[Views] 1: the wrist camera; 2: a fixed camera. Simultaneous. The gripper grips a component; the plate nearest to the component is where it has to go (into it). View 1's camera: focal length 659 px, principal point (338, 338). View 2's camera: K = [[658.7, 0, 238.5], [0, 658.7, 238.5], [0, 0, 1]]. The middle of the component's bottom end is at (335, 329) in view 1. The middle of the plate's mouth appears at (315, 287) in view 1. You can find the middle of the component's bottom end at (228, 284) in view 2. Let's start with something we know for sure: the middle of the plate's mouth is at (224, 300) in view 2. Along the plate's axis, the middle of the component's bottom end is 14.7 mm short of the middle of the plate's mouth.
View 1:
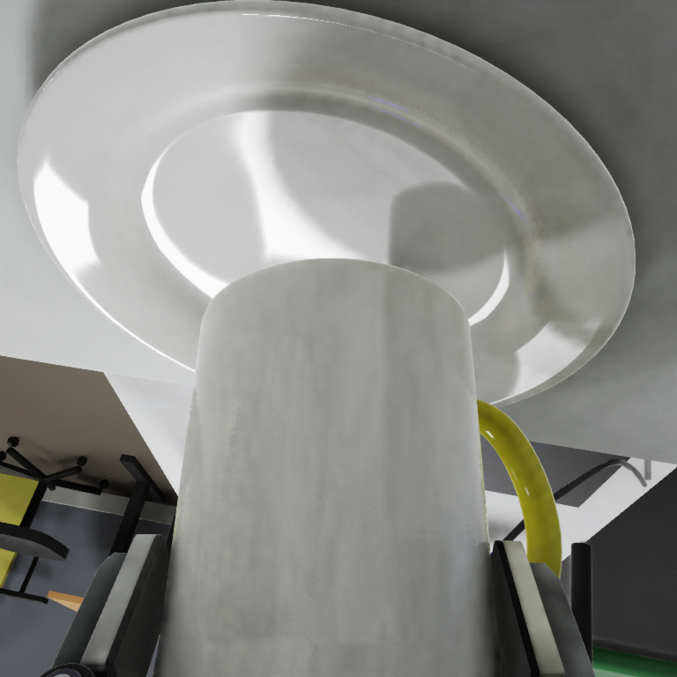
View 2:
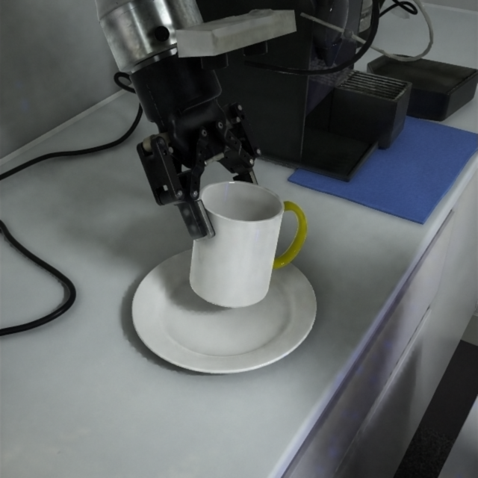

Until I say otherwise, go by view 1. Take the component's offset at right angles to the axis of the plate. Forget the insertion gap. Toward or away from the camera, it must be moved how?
Away from the camera
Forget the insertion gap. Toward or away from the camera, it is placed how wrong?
Too much toward the camera
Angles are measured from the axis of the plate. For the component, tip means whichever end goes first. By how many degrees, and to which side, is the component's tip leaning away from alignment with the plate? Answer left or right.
10 degrees, left
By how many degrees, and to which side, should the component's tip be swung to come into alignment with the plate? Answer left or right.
10 degrees, right
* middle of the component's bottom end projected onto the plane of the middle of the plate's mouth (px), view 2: (229, 295)
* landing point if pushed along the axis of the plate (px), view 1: (344, 291)
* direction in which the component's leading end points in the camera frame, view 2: [-0.13, 0.85, 0.51]
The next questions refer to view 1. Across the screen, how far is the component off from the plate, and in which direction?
9.5 mm to the right
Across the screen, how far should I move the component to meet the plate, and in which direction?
9.5 mm to the left
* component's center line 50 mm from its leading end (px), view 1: (332, 489)
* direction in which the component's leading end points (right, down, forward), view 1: [0.02, -0.88, 0.48]
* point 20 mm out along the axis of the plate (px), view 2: (223, 286)
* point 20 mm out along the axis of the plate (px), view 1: (301, 339)
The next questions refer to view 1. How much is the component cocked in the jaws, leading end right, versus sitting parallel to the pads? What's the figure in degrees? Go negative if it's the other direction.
-1
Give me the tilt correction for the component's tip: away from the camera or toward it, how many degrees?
Away from the camera, 2°
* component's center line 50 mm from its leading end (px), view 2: (235, 243)
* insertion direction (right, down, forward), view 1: [0.19, -0.84, 0.52]
